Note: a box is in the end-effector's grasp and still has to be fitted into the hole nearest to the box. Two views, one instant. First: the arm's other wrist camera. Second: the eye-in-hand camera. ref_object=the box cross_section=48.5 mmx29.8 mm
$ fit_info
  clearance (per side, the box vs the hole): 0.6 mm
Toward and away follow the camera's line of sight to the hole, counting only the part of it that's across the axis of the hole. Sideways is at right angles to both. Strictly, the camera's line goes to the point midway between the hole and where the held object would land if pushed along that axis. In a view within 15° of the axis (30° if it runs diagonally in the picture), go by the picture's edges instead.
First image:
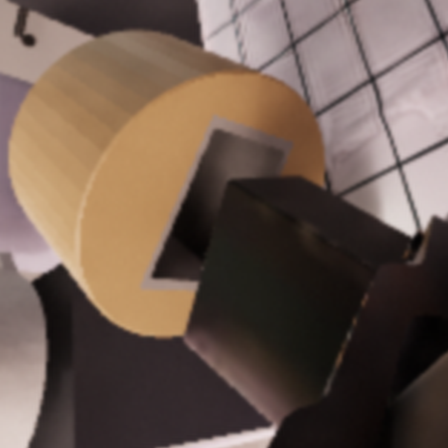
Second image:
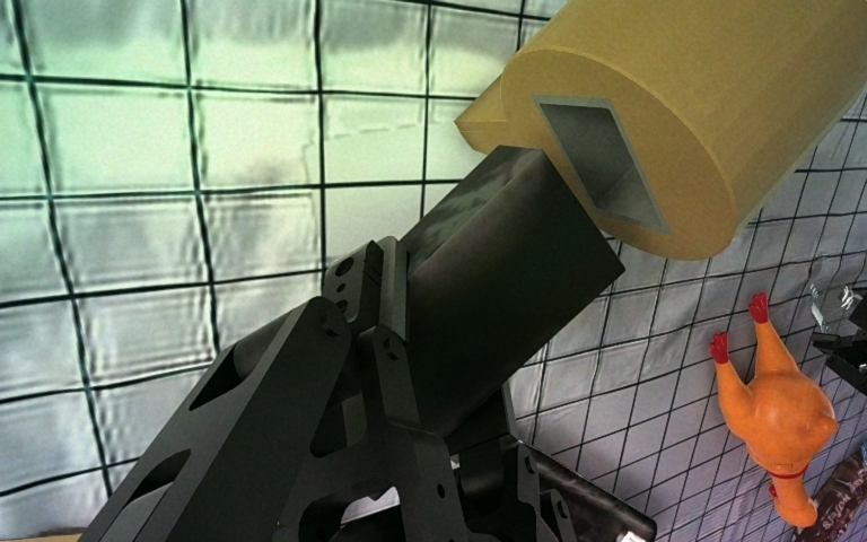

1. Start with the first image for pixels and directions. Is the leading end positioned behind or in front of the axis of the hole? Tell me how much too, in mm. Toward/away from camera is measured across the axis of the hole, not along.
3 mm in front
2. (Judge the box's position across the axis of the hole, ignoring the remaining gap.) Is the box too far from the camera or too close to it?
Too close to the camera, by 3 mm.
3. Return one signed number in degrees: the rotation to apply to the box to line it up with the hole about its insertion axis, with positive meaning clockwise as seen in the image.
11
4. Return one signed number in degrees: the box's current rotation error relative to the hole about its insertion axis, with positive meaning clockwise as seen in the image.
-11
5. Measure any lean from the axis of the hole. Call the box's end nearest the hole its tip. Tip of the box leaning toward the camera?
Yes
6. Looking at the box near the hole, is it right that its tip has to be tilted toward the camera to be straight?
No
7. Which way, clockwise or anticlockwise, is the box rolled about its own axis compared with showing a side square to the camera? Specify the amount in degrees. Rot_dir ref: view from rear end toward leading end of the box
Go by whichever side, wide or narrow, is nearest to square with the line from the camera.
30 degrees anticlockwise
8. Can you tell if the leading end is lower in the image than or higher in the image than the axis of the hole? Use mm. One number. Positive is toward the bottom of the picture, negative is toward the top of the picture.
6
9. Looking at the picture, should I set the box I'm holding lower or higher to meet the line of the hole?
higher
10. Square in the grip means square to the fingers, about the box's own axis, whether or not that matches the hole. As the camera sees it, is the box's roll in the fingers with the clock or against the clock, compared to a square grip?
against the clock
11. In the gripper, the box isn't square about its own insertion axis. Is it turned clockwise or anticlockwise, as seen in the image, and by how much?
anticlockwise, 11°
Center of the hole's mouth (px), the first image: (221, 211)
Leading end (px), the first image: (242, 253)
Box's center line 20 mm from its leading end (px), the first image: (292, 289)
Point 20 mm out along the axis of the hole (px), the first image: (259, 239)
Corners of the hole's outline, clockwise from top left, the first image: (214, 126), (285, 151), (226, 283), (149, 278)
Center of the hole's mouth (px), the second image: (601, 165)
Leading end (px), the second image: (563, 204)
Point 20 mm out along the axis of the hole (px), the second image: (560, 208)
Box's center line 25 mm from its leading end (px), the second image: (504, 259)
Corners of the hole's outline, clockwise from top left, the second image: (538, 102), (609, 108), (663, 227), (595, 207)
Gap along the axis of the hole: 21 mm
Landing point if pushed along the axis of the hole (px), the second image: (607, 157)
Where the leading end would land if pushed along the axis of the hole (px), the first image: (203, 222)
